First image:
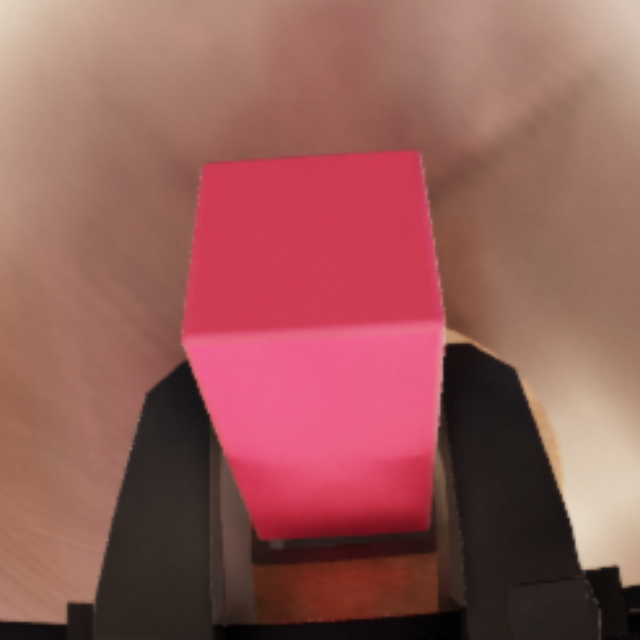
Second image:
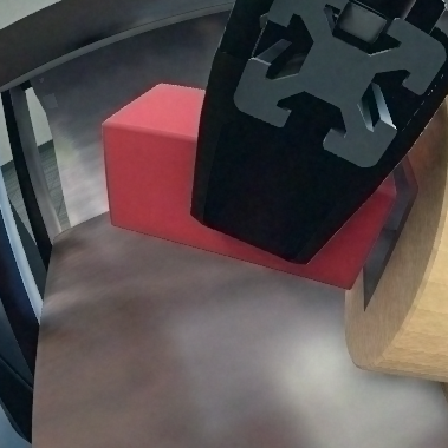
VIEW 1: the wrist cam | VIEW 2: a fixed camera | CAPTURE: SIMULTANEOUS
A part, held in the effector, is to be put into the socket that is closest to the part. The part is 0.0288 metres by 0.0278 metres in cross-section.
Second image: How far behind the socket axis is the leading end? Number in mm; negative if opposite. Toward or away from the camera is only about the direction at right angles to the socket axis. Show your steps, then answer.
The second image: leading end at (372, 211), socket at (382, 211)
The first image: leading end at (340, 465), socket at (352, 470)
Let g be the gap along the axis, d the offset away from the second image's camera, and s the offset downward in the second image
s ≈ 0.5 mm
In the second image it looks 2.4 mm out along the axis: 0.97 g + 0.23 d = 2.4
In the first image it looks -2.0 mm across the axis (right is positive): 0.88 d - 0.47 s = -2.0
Solving: g = 2.9 mm, d = -2.0 mm
Answer: -2.0
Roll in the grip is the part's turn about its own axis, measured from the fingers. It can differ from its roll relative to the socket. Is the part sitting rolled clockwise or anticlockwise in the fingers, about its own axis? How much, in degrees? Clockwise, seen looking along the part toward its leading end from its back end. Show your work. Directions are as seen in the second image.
Across its leading end, its midline runs from (352, 253) to (394, 162)
Square in the fingers, that would run from (352, 253) to (394, 162)
So it's rolled about 0°
Answer: 0°
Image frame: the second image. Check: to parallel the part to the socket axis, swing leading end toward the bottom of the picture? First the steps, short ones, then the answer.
Leading end at (372, 211)
50 mm back along its center line: (170, 158)
If it were straight, that would be at (168, 175)
The difference has a component of 17.0 px toward the top of the picture
At about 4.05 px/mm, that's 17.0 / 4.05 = 4.2 mm
Its back end leans asin(4.2 / 50) = 5° that way, so its leading end points toward the bottom of the picture
Answer: no
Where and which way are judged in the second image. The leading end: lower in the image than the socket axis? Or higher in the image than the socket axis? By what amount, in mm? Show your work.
Leading end at (372, 211), socket at (382, 211)
Gap along the axis ≈ 2.9 mm
Pushed straight in, it lands at (383, 214)
Its miss has a component of 2.2 px toward the bottom of the picture
Scale that way ≈ 4.11 px/mm
Offset = 2.2 / 4.11 = 0.5 mm
Answer: 0.5 mm lower
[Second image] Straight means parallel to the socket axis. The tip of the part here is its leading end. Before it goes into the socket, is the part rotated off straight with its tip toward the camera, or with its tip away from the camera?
It's rotated with its tip away from the camera.
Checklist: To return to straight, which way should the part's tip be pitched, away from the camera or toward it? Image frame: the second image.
The tip should be pitched 2° toward the camera.
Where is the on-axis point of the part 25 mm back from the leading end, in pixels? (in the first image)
(330, 392)
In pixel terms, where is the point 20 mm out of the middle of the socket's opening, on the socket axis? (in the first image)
(343, 406)
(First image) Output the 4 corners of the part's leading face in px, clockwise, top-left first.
(260, 402), (415, 392), (430, 533), (259, 543)
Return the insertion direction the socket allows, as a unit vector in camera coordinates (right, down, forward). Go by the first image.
[0.03, 0.73, 0.69]
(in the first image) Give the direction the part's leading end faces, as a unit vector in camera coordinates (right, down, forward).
[0.00, 0.67, 0.75]
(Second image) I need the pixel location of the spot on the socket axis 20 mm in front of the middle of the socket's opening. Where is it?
(302, 194)
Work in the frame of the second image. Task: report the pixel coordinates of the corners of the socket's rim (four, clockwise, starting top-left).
(392, 135), (411, 193), (367, 296), (363, 223)
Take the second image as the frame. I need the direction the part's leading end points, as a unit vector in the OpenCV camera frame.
[0.96, 0.27, 0.02]
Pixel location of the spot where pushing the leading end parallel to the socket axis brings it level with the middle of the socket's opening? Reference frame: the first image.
(341, 473)
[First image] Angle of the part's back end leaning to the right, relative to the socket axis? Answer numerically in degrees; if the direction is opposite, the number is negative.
1
